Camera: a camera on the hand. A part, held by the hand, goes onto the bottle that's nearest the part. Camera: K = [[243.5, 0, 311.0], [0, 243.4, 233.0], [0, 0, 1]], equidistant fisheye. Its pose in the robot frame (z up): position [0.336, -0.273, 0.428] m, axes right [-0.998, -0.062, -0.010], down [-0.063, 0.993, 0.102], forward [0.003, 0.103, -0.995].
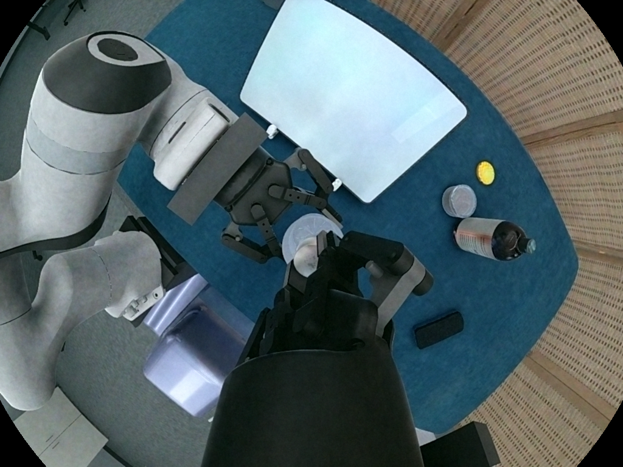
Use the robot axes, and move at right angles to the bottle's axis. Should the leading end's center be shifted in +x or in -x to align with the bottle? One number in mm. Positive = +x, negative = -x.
0
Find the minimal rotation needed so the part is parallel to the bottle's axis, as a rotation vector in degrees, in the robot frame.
[16, -3, 0]
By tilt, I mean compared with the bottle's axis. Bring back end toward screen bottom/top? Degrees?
Toward screen top, 15°
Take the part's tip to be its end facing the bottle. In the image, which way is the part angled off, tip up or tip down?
Tip up
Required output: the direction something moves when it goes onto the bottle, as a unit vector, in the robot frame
[0.00, 0.00, -1.00]
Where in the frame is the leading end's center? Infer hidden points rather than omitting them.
[314, 253]
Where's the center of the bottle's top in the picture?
[313, 252]
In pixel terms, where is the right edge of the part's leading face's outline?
[332, 254]
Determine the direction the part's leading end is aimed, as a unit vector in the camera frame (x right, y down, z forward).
[0.08, -0.36, 0.93]
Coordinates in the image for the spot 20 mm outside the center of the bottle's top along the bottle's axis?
[313, 256]
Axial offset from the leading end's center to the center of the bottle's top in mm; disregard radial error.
Unclear when looking along the axis: roughly 0 to 14 mm. A side view would settle it.
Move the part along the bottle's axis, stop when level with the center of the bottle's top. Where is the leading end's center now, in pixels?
[314, 252]
